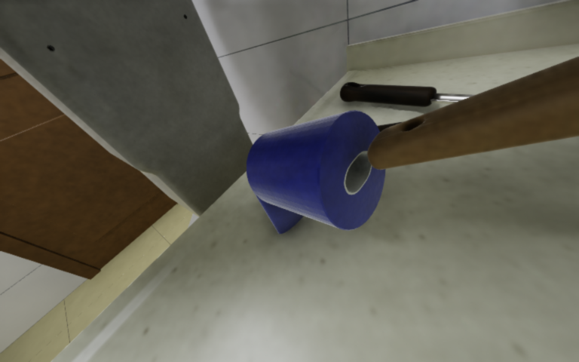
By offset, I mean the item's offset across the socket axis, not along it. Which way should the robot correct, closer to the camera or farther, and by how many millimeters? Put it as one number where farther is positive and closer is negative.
+2.9 mm
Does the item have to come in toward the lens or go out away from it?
out
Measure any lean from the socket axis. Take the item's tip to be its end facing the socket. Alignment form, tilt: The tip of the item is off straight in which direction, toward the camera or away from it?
The tip is off straight by 3° away from the camera.
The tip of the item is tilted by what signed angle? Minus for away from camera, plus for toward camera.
-3°
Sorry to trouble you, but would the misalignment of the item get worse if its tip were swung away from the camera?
Yes
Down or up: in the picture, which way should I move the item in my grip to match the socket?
down
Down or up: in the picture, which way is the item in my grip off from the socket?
up
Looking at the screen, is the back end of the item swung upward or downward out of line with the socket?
upward
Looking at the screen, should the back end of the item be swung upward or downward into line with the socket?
downward
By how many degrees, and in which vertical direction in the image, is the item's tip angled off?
12° down
